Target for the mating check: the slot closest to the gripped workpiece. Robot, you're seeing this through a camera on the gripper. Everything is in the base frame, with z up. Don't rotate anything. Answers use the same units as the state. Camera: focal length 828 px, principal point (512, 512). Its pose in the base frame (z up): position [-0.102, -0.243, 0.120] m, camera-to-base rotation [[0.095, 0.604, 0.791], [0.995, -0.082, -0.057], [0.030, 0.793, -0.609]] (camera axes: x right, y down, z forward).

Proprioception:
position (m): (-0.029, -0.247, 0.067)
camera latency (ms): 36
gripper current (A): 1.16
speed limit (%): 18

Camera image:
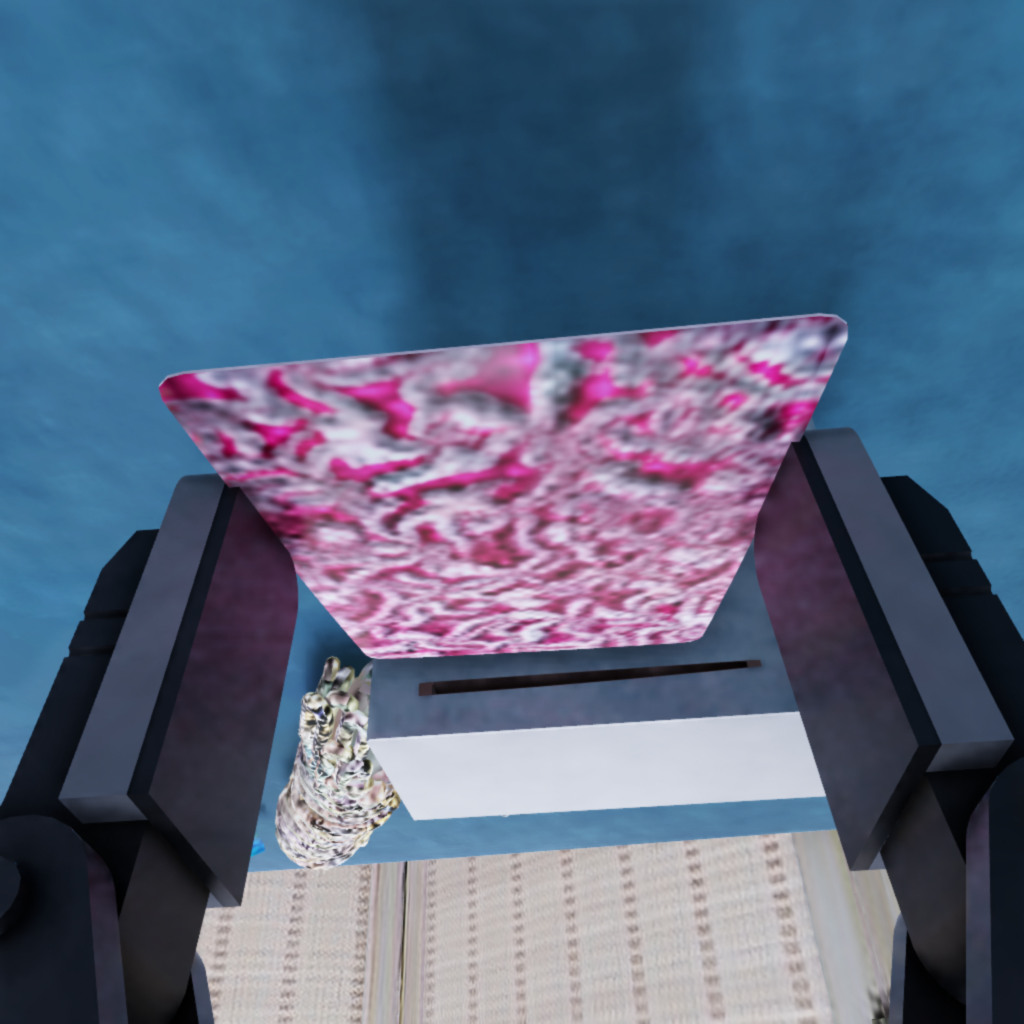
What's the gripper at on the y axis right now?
-0.247

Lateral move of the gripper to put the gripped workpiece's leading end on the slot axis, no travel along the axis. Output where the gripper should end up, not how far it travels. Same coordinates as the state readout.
(-0.029, -0.238, 0.067)
